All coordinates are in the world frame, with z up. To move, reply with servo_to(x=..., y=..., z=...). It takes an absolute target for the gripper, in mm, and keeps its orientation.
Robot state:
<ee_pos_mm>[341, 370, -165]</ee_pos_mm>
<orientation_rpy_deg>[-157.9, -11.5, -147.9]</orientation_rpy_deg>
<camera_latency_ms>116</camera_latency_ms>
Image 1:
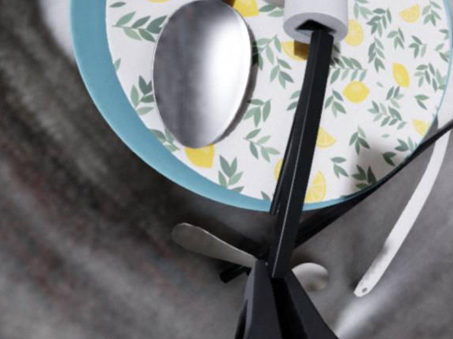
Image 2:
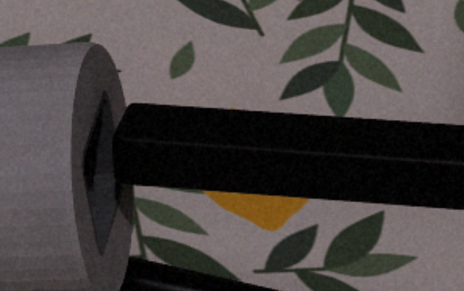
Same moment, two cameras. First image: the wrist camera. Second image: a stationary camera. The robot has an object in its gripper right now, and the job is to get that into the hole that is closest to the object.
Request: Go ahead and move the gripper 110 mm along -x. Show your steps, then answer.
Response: Now at [341, 370, -165]
Move by [-110, 0, 0]
x: 341 - 110 = 231
y: 370 + 0 = 370
z: -165 + 0 = -165
Answer: servo_to(x=231, y=370, z=-165)
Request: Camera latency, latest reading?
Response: 116 ms
